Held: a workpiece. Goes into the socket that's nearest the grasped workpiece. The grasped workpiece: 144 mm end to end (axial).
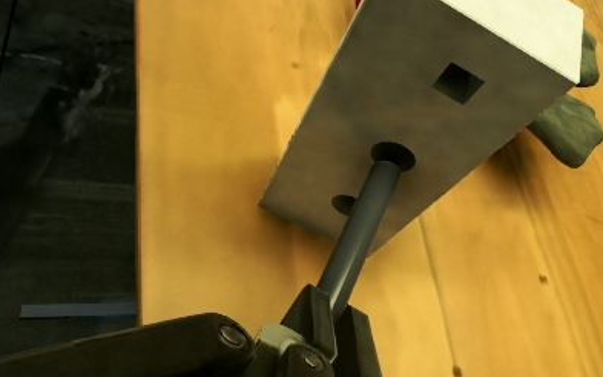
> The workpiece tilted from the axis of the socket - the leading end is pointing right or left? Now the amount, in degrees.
Right, 5°
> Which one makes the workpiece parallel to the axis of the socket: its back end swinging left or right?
Right
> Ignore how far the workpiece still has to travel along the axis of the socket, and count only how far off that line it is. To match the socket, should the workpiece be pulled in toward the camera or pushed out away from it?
Pulled in
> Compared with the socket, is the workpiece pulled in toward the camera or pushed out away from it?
Pushed out
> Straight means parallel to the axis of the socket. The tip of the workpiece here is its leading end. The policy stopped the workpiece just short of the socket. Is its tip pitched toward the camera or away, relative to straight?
Its tip is pitched toward the camera.
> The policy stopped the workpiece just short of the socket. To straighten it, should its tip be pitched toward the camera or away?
Its tip should be pitched away from the camera.
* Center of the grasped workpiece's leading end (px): (388, 167)
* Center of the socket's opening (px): (392, 157)
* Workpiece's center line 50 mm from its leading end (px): (337, 285)
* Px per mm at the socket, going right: 2.7
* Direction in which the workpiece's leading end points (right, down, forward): [0.34, -0.80, 0.49]
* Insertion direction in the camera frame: [0.26, -0.80, 0.54]
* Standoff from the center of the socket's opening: 2.5 mm
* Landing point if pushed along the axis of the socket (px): (390, 162)
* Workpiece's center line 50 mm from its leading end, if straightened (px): (349, 286)
